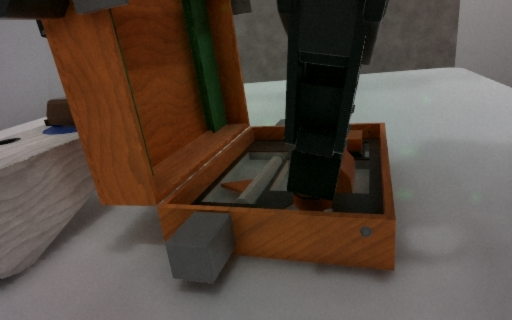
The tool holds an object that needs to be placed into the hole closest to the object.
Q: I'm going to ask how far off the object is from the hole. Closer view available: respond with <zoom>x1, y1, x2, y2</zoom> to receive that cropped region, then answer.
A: <zoom>270, 140, 370, 240</zoom>
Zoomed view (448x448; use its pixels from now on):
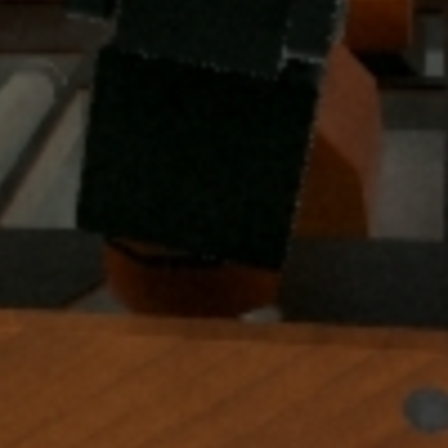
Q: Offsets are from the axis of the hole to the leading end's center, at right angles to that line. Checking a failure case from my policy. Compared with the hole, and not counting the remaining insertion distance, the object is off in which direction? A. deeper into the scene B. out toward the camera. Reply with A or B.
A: A
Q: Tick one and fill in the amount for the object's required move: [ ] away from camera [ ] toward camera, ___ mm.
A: Toward camera, 1.5 mm
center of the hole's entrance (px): [171, 308]
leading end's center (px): [195, 289]
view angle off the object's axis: 63 degrees
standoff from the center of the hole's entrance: 1.0 mm
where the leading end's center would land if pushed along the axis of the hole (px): [196, 299]
